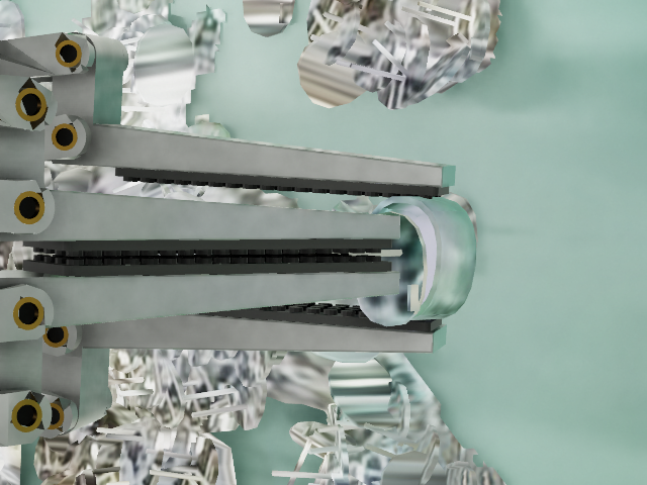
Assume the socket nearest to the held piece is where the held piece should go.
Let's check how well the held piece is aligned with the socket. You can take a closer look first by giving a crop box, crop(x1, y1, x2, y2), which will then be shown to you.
crop(310, 90, 580, 360)
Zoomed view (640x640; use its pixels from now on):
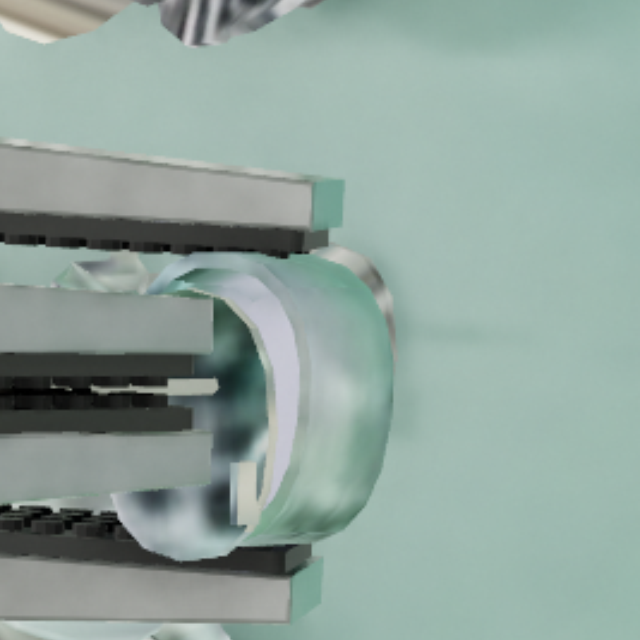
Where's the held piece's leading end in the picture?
[192, 424]
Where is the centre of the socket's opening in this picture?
[212, 398]
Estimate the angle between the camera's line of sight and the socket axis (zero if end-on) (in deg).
41
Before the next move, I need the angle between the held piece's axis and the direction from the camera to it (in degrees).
42
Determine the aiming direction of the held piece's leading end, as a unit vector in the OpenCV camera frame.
[0.69, -0.02, 0.72]
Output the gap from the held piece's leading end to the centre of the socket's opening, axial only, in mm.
13
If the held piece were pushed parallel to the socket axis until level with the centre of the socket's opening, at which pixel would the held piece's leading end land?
[284, 422]
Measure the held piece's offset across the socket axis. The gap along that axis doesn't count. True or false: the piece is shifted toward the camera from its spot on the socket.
True
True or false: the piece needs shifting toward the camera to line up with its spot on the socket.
False
